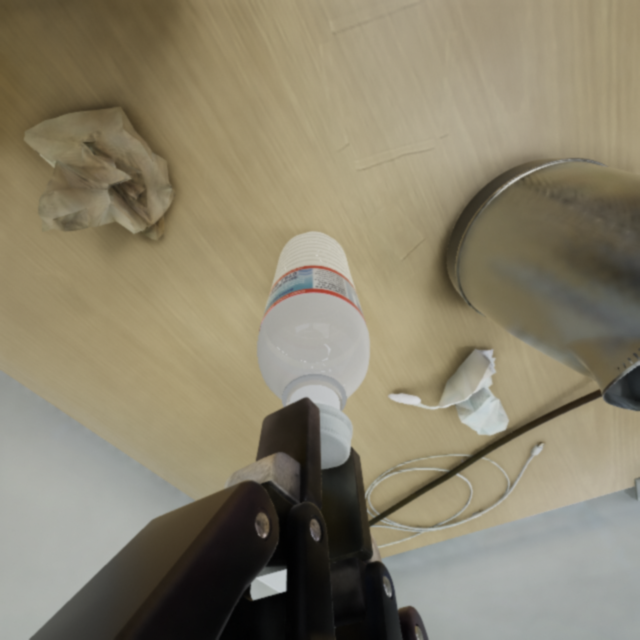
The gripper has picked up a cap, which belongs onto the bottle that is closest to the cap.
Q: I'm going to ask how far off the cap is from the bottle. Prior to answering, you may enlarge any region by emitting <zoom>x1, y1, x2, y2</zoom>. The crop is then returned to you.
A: <zoom>270, 360, 390, 480</zoom>
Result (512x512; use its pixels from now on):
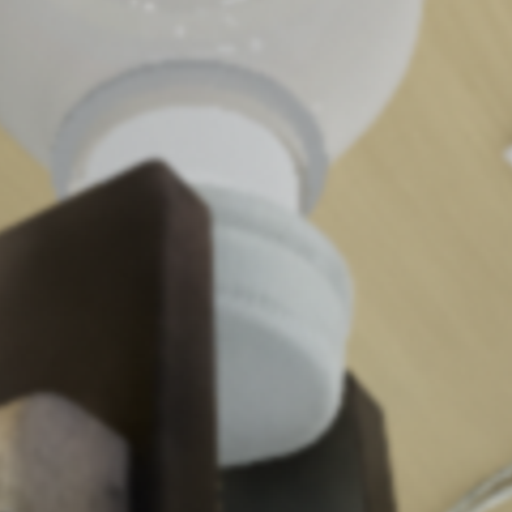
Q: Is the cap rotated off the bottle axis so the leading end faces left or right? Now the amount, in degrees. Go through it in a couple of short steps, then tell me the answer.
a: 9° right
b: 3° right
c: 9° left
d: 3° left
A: Leading end at (206, 279)
10 mm back along its center line: (191, 374)
If it were straight, that would be at (208, 370)
The difference has a component of 16.9 px left
At about 11.15 px/mm, that's 16.9 / 11.15 = 1.5 mm
Its rear end leans asin(1.5 / 10) = 9° that way, so its leading end points right
Final answer: a
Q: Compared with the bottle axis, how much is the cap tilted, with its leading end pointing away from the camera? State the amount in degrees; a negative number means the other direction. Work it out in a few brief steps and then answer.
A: If it were straight, the cap would be seen about 50° from end-on
It's seen about 55° from end-on
Its rear end leans 55 - 50 = 5° away from the camera, so its leading end points towards the camera
Final answer: -5
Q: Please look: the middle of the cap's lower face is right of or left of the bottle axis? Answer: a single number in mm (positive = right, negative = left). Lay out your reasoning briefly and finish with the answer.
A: Leading end at (206, 279), bottle at (190, 254)
Gap along the axis ≈ 3.2 mm
Pushed straight on, it lands at (205, 253)
Its miss has a component of 15.3 px right
Scale that way ≈ 10.17 px/mm
Offset = 15.3 / 10.17 = 1.5 mm
Final answer: 1.5
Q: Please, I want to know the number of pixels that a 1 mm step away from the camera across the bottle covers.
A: 7.0
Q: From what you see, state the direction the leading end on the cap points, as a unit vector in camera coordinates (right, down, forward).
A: [0.13, -0.57, 0.81]
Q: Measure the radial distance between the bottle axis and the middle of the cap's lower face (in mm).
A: 1.5 mm
